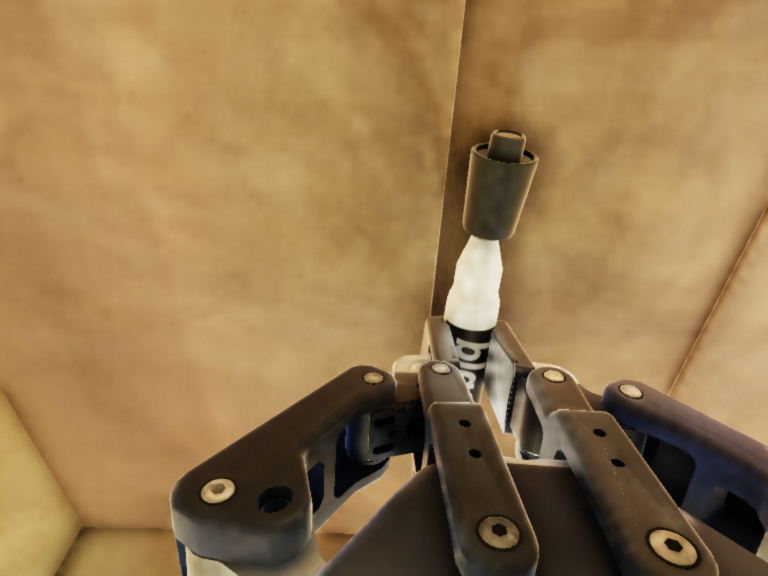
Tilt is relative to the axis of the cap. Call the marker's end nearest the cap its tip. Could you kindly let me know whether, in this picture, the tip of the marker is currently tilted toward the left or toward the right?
The tip is tilted toward the left.
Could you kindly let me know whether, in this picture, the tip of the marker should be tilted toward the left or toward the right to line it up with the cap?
The tip should be tilted toward the right.
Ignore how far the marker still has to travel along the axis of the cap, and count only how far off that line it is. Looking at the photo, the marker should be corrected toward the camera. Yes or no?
Yes
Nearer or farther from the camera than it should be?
farther
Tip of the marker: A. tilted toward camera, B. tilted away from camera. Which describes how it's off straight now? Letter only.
B
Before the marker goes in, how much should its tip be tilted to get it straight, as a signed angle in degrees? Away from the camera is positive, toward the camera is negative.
-7.9°
